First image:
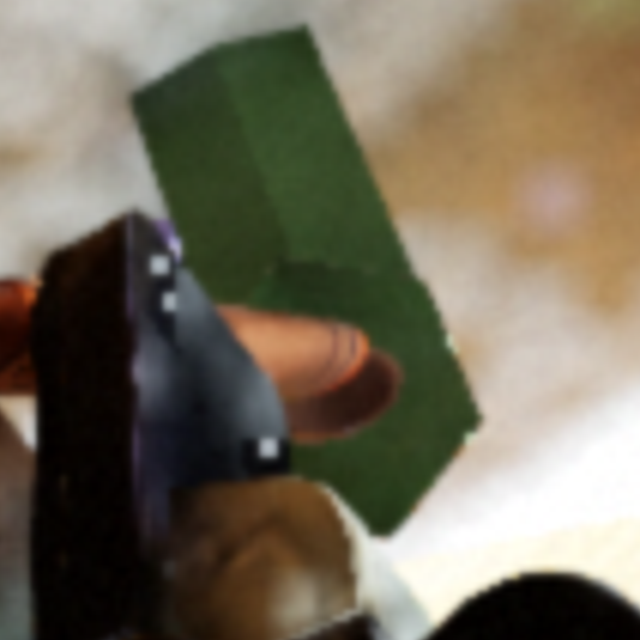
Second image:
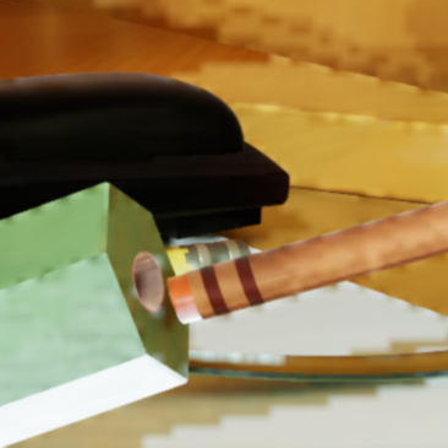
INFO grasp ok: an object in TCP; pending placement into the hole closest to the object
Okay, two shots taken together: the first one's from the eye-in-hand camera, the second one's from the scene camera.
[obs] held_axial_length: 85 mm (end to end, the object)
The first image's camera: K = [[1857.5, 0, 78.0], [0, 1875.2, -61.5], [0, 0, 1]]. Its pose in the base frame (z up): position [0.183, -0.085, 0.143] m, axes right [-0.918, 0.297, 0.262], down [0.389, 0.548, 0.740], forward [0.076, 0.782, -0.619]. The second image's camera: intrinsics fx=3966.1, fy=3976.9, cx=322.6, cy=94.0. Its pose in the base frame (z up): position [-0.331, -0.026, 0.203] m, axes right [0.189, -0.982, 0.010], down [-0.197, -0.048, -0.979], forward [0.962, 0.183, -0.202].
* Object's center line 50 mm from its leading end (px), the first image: [114, 346]
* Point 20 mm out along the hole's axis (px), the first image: [325, 397]

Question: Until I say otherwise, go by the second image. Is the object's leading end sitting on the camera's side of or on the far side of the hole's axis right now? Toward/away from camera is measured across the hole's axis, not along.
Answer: Far side

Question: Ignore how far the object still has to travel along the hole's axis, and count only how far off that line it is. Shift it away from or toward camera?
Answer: Toward
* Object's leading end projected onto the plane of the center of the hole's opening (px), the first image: [317, 360]
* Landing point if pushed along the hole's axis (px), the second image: [159, 306]
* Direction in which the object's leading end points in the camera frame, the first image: [0.43, 0.22, 0.87]
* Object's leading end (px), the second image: [172, 301]
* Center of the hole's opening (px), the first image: [334, 395]

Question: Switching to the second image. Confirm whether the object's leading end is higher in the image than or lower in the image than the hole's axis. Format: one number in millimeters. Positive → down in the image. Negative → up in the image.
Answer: 3.7

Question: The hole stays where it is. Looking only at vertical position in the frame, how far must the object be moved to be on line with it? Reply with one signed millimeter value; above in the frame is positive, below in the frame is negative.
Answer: +3.7 mm
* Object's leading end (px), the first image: [316, 360]
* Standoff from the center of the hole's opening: 2.0 mm
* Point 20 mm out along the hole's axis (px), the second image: [279, 235]

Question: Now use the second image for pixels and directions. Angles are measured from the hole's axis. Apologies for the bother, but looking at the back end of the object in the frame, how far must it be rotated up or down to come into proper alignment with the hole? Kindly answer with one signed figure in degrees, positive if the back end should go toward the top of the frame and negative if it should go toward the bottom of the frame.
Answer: +4°

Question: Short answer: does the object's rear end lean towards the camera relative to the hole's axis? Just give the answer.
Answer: No

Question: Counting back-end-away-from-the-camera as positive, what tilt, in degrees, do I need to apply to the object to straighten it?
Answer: -15 degrees
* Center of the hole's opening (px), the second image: [148, 281]

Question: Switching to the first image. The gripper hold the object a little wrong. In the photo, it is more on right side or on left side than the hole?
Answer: Left side

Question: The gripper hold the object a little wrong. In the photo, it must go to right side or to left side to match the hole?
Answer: Right side
